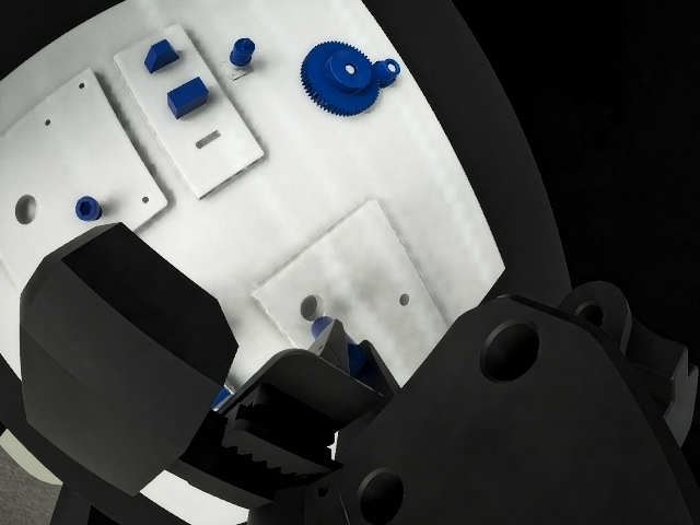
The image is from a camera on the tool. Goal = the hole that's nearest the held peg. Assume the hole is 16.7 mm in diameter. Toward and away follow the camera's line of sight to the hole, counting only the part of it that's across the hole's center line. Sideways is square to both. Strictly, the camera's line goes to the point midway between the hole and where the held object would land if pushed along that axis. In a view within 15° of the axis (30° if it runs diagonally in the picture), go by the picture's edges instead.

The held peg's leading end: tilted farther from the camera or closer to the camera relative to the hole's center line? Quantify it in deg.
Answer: Farther, 9 deg

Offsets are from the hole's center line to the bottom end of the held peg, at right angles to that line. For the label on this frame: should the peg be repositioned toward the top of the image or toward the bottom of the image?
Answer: Top

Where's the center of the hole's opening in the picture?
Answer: [313, 308]

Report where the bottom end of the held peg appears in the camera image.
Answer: [324, 329]

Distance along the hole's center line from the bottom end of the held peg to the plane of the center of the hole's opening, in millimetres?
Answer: 18.3 mm

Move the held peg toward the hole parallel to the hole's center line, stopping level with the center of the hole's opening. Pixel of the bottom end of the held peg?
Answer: [312, 322]
